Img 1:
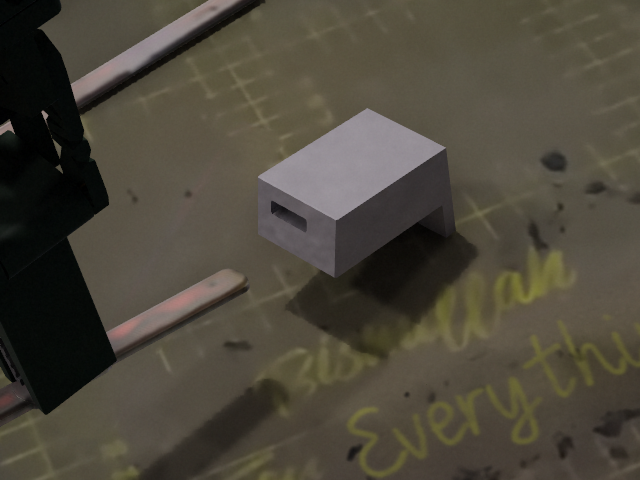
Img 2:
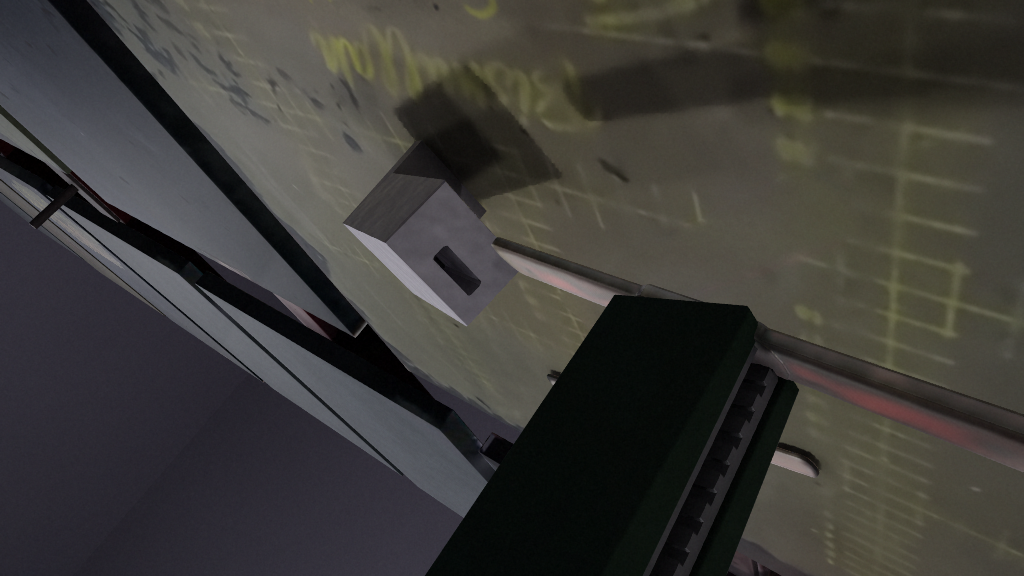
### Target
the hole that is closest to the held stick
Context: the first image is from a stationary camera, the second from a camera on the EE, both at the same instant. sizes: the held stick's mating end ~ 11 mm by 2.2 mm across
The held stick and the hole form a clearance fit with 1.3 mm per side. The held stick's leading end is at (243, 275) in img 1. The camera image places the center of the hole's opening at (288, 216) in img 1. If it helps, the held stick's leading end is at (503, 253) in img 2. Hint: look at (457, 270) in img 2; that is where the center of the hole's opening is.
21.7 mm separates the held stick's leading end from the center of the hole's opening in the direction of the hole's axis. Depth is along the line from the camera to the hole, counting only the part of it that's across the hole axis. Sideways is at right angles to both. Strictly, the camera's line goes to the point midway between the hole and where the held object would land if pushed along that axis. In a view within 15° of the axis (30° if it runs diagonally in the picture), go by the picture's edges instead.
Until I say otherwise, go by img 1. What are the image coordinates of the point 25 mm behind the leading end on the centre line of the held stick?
(169, 316)
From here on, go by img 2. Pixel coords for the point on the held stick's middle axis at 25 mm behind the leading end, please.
(573, 278)
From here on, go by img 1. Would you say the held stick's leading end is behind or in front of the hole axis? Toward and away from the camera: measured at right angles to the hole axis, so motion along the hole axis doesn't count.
behind
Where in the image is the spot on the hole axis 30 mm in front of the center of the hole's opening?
(213, 265)
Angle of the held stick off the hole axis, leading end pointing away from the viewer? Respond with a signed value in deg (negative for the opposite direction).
-8
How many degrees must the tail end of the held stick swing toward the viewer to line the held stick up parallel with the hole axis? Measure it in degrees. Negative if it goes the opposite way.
+8
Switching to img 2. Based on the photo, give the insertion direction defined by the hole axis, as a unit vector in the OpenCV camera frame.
[-0.40, -0.17, 0.90]
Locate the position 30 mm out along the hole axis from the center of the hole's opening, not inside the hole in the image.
(507, 292)
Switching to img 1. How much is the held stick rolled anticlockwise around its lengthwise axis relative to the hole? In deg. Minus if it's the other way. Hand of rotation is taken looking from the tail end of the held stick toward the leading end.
+5
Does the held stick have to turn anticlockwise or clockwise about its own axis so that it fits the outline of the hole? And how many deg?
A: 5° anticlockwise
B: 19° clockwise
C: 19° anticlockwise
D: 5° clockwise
D
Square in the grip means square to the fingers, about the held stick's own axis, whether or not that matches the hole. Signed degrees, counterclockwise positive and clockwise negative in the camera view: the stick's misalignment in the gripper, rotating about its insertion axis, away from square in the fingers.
5°
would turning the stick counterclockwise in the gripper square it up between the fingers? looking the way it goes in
no
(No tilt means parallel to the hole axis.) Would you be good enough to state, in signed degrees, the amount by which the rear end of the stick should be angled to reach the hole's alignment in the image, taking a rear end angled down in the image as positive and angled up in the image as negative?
+4°
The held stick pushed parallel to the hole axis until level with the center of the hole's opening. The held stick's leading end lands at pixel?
(297, 240)
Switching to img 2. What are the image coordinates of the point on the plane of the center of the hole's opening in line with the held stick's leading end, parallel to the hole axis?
(467, 241)
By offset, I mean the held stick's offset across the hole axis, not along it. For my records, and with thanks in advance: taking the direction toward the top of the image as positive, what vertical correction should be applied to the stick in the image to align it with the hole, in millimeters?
-7.4 mm
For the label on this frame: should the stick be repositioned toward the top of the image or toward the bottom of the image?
Bottom
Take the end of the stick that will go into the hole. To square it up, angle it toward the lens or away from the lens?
Away from the lens
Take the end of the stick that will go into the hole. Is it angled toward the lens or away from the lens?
Toward the lens
